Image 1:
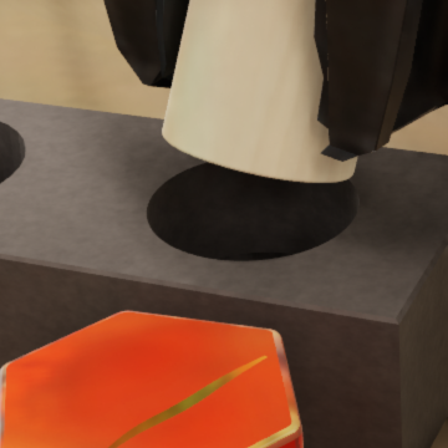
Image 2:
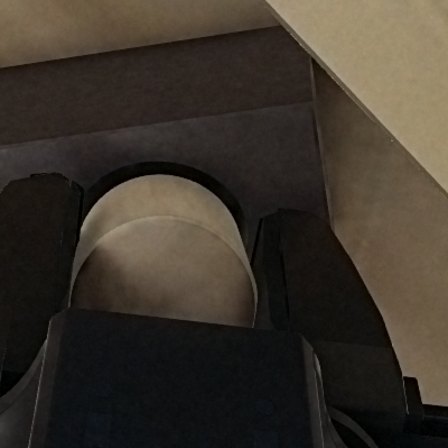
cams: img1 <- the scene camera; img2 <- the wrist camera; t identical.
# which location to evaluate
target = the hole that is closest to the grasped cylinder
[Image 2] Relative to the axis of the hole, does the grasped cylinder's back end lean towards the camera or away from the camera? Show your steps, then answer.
If it were straight, the grasped cylinder would be seen about 38° from end-on
It's seen about 16° from end-on
Its back end leans 38 - 16 = 22° towards the camera, so its leading end points away from the camera
So: towards
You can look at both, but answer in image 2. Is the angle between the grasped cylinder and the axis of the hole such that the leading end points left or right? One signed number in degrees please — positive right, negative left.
-3
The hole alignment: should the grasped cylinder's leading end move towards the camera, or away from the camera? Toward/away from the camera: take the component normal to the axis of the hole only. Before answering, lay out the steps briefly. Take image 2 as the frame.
Image 2: leading end at (159, 255), hole at (160, 234)
Image 1: leading end at (256, 154), hole at (251, 205)
Let g be the gap along the axis, d the offset away from image 2's camera, and s the offset to the right in image 2
s ≈ 0.2 mm
In image 2 it looks 3.6 mm out along the axis: 0.6 g + 0.8 d = 3.6
In image 1 it looks 7.7 mm out along the axis: 0.87 g - 0.38 d - 0.32 s = 7.7
Solving: g = 8.2 mm, d = -1.7 mm
So: away
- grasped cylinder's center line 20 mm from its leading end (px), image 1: (286, 24)
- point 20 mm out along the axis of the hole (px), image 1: (244, 88)
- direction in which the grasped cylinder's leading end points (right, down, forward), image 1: [-0.18, 0.94, 0.29]
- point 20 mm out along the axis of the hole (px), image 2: (153, 305)
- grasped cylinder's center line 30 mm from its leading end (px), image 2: (162, 309)
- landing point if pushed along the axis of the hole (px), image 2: (162, 227)
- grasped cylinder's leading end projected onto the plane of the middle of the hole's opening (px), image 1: (259, 201)
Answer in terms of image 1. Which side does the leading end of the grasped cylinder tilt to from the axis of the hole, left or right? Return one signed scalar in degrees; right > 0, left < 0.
-16
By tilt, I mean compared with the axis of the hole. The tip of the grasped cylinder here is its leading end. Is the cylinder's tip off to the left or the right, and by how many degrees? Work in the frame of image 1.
The left, 16°
